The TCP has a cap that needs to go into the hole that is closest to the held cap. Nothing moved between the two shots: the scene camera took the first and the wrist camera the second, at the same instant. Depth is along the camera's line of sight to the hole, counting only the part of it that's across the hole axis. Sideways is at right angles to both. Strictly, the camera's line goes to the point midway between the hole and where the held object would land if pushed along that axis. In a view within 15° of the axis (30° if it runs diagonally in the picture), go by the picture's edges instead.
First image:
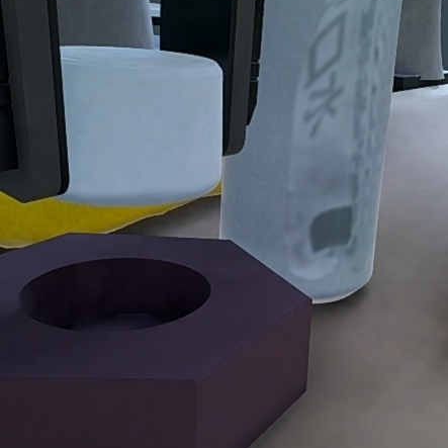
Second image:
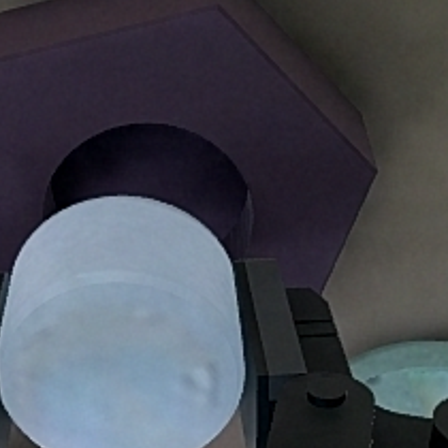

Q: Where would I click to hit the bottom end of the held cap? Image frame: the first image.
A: (128, 179)
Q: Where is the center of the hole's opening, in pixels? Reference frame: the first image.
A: (119, 290)
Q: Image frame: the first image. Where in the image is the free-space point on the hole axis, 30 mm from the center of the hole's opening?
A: (113, 154)
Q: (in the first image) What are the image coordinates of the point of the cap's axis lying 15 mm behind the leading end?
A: (125, 107)
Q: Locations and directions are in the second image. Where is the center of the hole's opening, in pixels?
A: (147, 220)
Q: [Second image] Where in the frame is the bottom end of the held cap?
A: (123, 292)
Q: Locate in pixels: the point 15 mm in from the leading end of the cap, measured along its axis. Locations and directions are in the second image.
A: (120, 344)
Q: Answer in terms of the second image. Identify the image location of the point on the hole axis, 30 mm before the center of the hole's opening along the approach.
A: (141, 312)
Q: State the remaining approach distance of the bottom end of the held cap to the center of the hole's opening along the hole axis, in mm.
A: 24 mm
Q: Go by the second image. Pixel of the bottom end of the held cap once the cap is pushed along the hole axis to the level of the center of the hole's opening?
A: (129, 220)
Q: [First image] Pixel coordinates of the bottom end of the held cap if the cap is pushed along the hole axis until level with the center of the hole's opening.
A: (132, 286)
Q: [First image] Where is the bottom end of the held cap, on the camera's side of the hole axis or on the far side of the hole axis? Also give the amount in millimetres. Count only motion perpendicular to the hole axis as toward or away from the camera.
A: 2 mm to the far side
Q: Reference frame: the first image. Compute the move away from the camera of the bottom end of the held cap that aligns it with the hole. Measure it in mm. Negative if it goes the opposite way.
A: -2
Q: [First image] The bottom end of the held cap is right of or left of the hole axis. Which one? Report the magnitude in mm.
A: 3 mm right
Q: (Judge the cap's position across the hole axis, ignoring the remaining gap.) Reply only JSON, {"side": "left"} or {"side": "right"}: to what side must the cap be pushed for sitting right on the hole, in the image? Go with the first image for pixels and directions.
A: {"side": "left"}
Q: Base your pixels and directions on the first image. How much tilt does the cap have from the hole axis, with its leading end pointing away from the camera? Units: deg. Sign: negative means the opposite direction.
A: 1
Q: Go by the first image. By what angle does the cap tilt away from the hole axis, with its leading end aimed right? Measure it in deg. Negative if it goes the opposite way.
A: 1
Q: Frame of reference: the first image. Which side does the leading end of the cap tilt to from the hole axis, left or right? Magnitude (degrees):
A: 1° right
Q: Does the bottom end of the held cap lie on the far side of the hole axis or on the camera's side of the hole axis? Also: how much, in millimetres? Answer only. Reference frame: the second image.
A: 0 mm
